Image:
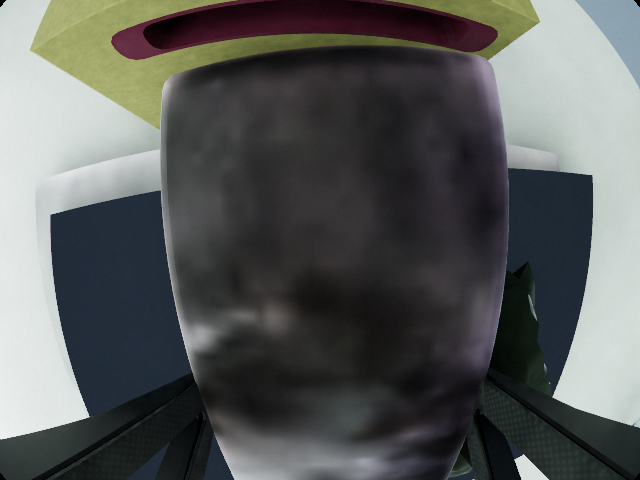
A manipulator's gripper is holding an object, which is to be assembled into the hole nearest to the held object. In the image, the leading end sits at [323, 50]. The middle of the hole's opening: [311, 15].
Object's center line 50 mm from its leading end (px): [335, 284]
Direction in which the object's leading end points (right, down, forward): [-0.05, -0.99, -0.15]
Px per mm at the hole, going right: 4.5
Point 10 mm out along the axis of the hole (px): [313, 48]
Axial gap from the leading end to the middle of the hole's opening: 9.4 mm
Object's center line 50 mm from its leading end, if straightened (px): [339, 288]
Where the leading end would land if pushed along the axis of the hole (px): [321, 19]

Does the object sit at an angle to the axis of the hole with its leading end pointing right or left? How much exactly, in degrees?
Right, 0.7 degrees

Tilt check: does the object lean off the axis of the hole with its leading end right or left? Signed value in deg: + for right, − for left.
0.7

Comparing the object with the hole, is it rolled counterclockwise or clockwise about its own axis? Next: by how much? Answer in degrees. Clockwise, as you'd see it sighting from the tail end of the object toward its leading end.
Counterclockwise, 9.1 degrees

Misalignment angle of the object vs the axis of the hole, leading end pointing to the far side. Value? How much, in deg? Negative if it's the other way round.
-3.6

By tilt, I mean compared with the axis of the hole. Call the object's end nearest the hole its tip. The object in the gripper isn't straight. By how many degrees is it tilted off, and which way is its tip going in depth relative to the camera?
3.6°, tip toward the camera

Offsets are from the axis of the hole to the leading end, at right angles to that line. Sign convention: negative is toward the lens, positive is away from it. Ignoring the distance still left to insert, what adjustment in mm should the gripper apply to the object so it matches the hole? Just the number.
-1.8

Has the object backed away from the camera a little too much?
Yes
